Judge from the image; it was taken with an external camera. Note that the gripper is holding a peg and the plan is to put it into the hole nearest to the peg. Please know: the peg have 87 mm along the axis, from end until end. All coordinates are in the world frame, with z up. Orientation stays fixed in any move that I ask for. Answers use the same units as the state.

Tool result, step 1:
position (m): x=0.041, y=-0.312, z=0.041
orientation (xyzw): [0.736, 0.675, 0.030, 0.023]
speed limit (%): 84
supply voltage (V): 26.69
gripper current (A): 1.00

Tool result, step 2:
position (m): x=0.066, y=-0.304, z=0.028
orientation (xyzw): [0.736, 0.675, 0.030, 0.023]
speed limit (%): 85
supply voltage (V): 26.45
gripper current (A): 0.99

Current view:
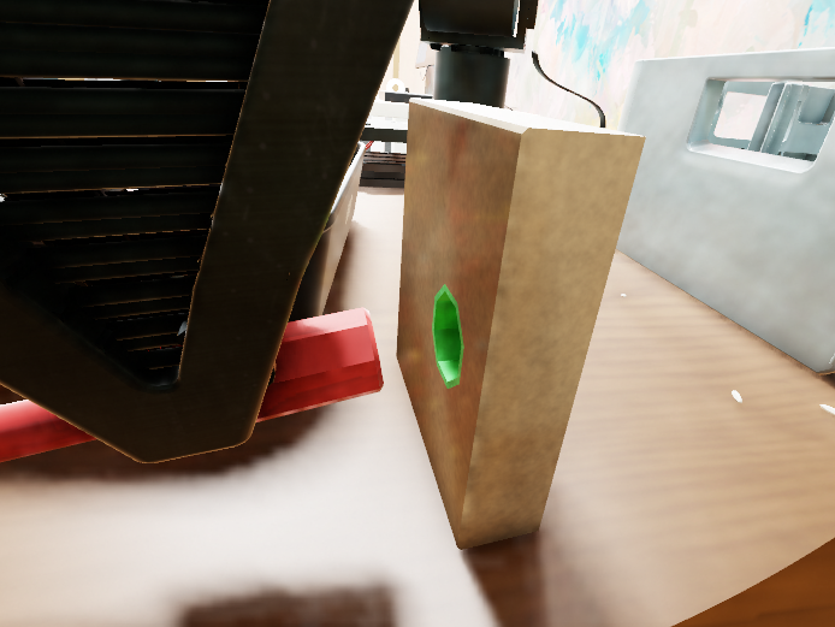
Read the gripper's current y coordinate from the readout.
-0.304 m

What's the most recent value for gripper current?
0.99 A

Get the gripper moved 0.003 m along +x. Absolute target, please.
x=0.069, y=-0.304, z=0.028
